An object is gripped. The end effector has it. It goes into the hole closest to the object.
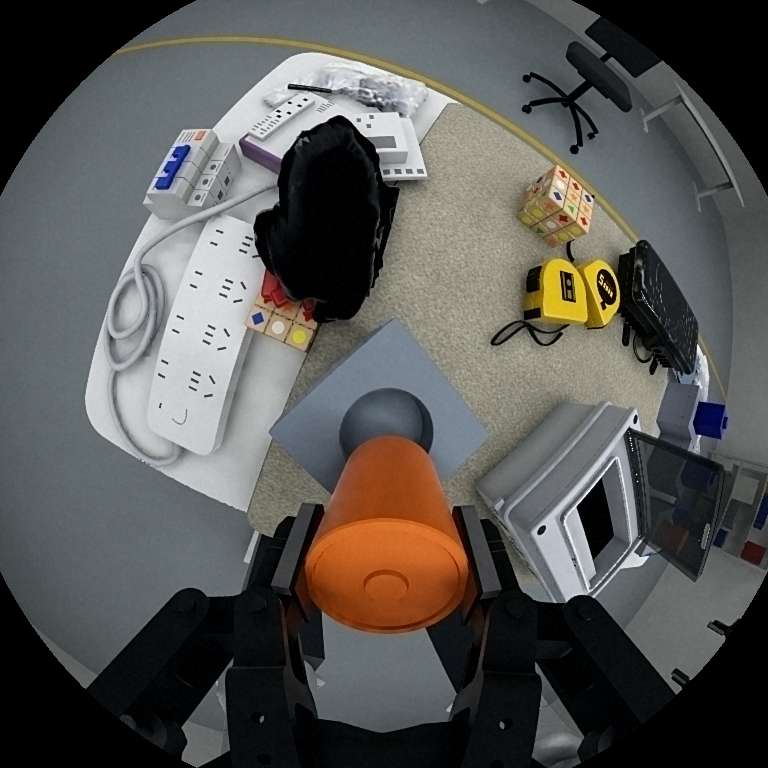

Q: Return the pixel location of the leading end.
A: (389, 479)
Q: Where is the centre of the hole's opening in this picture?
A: (388, 436)
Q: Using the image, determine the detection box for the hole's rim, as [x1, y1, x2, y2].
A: [339, 388, 432, 481]
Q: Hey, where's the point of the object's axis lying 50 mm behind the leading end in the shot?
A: (387, 531)
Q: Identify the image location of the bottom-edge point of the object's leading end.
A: (389, 517)
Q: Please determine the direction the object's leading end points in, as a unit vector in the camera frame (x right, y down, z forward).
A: [0.03, -0.09, 1.00]
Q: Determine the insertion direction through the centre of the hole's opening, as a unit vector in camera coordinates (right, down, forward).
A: [-0.20, -0.08, 0.98]
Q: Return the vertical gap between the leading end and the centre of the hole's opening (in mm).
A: 9.9 mm
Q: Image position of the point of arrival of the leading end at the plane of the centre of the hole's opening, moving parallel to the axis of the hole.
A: (385, 472)
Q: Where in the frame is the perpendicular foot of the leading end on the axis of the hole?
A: (392, 441)
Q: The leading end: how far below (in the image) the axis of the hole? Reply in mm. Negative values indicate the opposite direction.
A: 21.0
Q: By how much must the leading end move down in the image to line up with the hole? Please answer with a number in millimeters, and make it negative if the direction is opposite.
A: -21.0
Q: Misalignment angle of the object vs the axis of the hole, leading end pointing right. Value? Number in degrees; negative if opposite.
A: 13
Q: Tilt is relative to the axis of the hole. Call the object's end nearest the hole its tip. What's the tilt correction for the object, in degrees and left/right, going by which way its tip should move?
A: 13° left
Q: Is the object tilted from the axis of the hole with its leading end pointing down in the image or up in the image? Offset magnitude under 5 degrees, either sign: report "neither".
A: neither
